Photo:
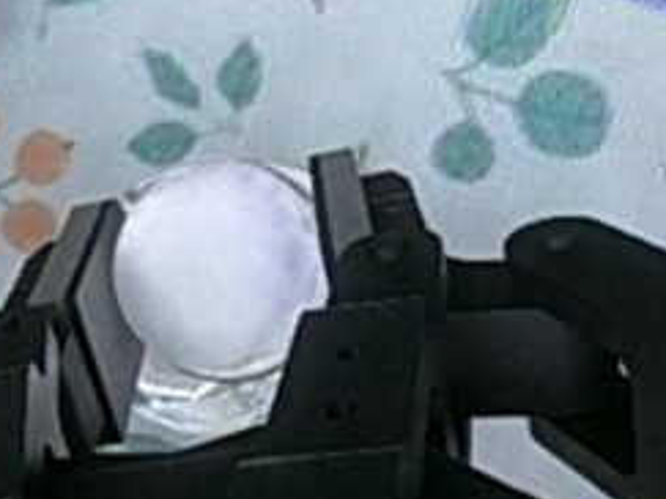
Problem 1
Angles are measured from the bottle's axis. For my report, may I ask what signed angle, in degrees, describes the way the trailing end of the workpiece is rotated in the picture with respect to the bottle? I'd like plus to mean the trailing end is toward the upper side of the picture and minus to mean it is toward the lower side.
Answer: +15.4°
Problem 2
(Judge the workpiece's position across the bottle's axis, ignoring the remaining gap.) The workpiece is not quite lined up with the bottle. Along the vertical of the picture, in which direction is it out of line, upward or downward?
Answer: Upward
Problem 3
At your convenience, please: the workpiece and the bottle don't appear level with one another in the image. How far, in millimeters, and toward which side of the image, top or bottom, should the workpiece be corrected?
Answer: Toward the bottom, 11 mm
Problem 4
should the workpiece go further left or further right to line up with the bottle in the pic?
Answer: further left
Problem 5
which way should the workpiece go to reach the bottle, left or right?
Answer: left
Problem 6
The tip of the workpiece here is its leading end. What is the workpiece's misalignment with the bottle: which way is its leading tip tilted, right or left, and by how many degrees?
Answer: Right, 3.0 degrees
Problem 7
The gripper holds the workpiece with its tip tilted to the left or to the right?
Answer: The tip is tilted to the right.
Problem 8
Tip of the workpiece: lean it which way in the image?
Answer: Left
